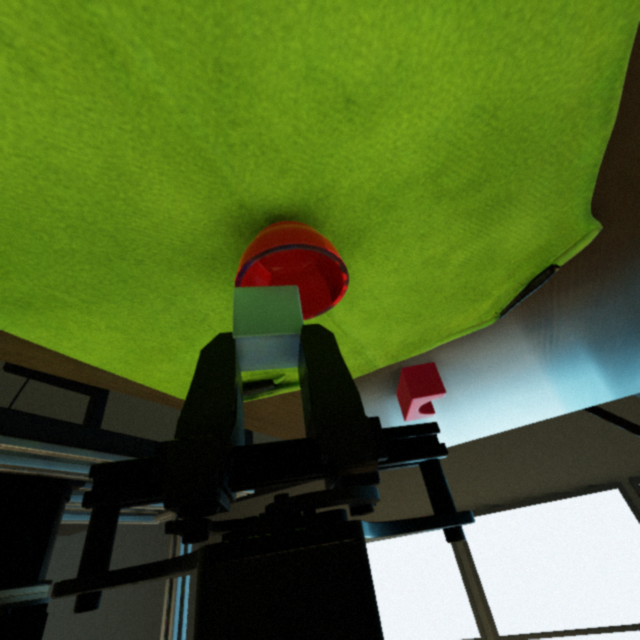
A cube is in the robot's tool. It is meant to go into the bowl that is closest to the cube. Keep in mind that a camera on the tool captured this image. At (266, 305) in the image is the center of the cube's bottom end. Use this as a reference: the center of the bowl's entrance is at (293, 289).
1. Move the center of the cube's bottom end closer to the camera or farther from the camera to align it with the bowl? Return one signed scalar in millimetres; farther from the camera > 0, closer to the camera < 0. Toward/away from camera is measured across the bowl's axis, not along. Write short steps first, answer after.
Leading end at (266, 305), bowl at (293, 289)
Gap along the axis ≈ 5.8 mm
Pushed straight in, it lands at (266, 294)
Its miss has a component of 2.9 px farther from the camera
Scale that way ≈ 1.6 px/mm
Offset = 2.9 / 1.6 = 1.8 mm
Answer: -1.8

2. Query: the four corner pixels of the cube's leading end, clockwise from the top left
(232, 286), (298, 283), (295, 321), (238, 324)

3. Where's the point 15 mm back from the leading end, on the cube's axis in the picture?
(268, 335)

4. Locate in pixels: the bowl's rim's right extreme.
(343, 284)
